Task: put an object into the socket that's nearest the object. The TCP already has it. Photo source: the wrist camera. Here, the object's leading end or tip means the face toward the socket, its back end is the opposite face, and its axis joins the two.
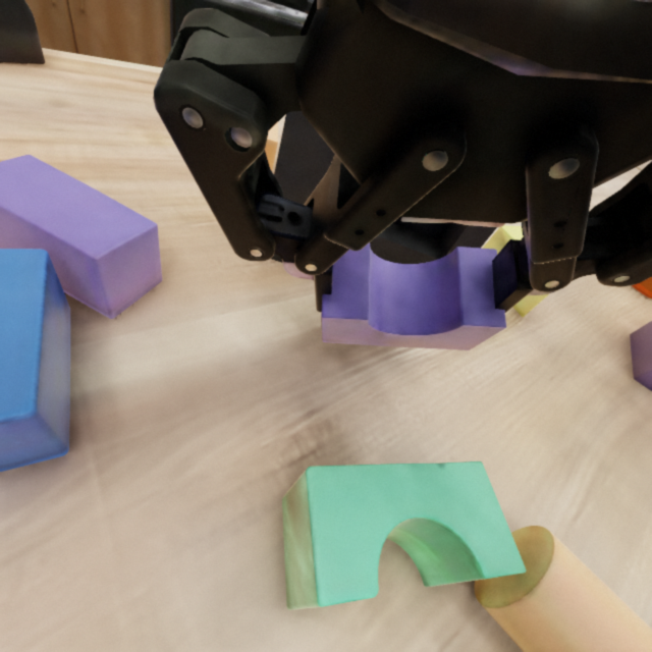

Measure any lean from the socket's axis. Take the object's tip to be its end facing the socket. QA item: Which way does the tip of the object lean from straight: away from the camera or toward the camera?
The tip leans 25° toward the camera.
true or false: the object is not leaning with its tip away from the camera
true
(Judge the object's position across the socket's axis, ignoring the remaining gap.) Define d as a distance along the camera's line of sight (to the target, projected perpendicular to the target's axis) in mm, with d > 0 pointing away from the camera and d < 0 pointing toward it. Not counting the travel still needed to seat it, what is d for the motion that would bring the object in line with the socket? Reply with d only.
-4
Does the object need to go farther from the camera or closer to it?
Closer to the camera, by 4 mm.
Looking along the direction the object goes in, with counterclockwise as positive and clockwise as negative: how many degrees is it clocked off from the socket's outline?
15°
